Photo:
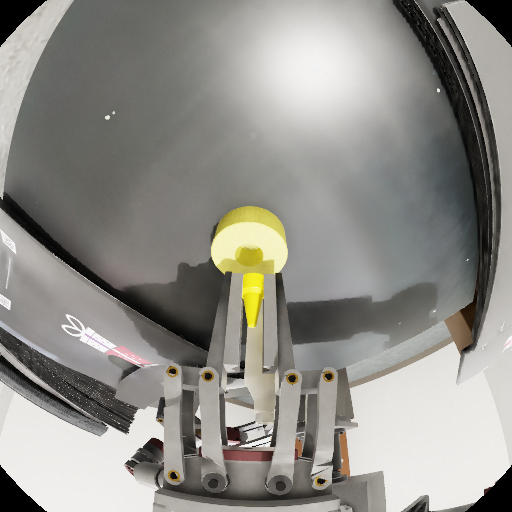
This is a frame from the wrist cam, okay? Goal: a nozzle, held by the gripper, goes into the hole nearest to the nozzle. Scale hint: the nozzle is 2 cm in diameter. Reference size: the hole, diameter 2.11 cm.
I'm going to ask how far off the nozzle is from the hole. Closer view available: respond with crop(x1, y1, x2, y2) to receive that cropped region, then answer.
crop(180, 220, 310, 350)
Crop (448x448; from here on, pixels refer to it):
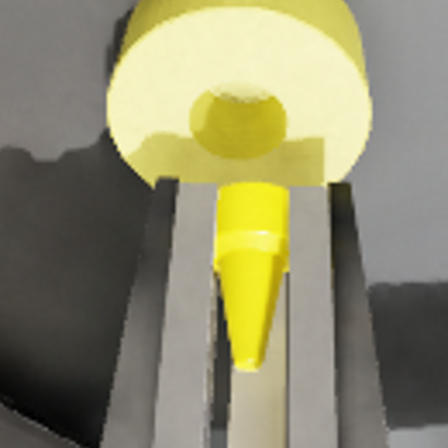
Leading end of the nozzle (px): (253, 206)
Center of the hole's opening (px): (237, 122)
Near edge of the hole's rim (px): (240, 82)
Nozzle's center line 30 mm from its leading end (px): (249, 346)
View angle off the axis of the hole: 39°
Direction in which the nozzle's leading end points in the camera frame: [0.02, -0.80, 0.60]
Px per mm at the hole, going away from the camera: 3.7
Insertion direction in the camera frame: [0.02, -0.63, 0.78]
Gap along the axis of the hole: 16.6 mm
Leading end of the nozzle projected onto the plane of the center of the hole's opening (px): (255, 152)
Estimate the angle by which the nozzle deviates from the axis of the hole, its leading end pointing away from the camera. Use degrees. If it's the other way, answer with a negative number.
-14
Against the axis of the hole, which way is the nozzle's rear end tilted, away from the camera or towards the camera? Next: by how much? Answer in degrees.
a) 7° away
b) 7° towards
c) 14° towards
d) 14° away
d
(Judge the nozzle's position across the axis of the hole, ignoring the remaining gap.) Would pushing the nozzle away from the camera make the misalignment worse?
Yes
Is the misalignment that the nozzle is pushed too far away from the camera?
Yes
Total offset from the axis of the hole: 8.9 mm
